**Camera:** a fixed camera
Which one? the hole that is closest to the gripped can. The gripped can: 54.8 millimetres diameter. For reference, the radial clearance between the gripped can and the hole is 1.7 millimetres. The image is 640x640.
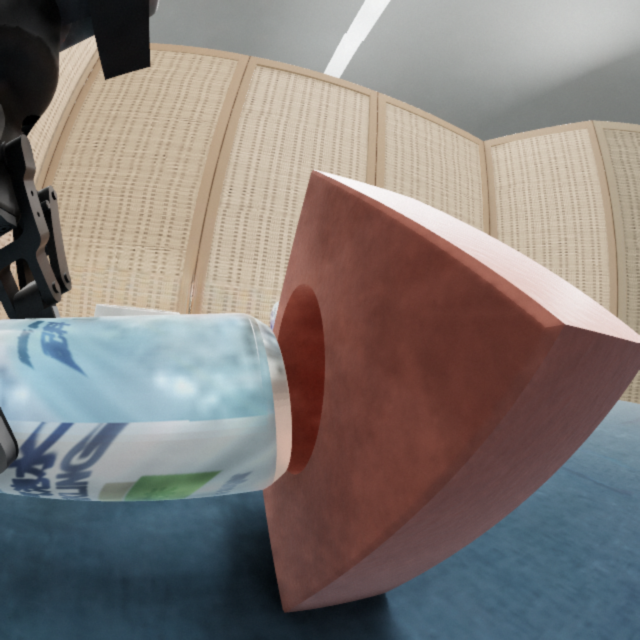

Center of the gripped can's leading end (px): [269, 399]
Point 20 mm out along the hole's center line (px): [225, 373]
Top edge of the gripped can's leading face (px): [262, 323]
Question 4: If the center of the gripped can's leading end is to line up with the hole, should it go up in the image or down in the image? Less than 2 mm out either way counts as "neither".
Up
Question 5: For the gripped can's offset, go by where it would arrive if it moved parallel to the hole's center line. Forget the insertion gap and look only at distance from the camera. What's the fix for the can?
Move it toward the camera.
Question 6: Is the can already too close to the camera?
No
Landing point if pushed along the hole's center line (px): [286, 400]
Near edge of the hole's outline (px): [324, 375]
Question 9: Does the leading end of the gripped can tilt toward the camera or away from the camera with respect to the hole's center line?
Away
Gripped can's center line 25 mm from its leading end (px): [189, 406]
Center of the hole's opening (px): [291, 378]
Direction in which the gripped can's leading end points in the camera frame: [0.92, -0.02, 0.39]
